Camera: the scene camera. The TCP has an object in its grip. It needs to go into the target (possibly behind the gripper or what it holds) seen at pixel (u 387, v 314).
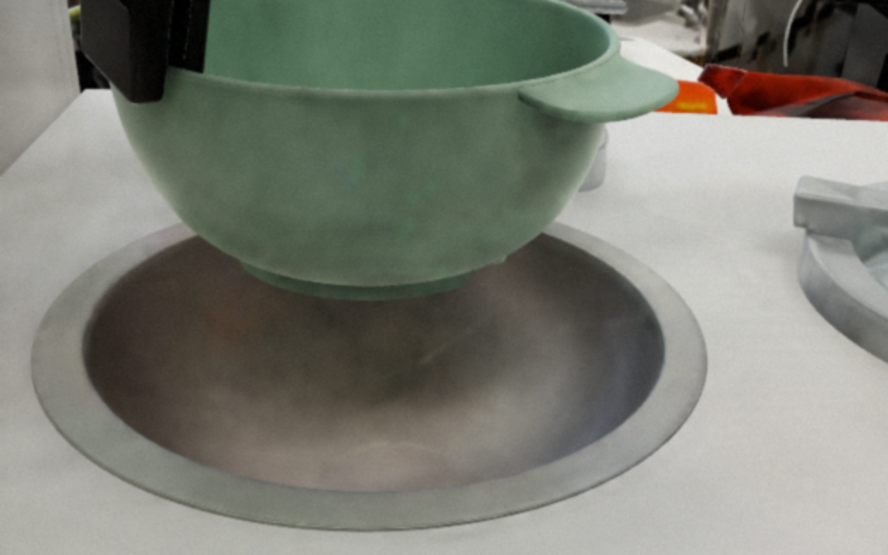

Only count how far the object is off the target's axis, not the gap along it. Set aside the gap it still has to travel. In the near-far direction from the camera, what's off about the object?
It's too far from the camera.
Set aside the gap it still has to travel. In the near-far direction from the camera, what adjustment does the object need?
Move it nearer the camera.
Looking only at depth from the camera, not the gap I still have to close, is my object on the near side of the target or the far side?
It's on the far side.
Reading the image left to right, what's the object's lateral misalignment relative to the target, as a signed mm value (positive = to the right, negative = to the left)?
-3 mm
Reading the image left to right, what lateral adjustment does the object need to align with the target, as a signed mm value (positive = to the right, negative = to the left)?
+3 mm
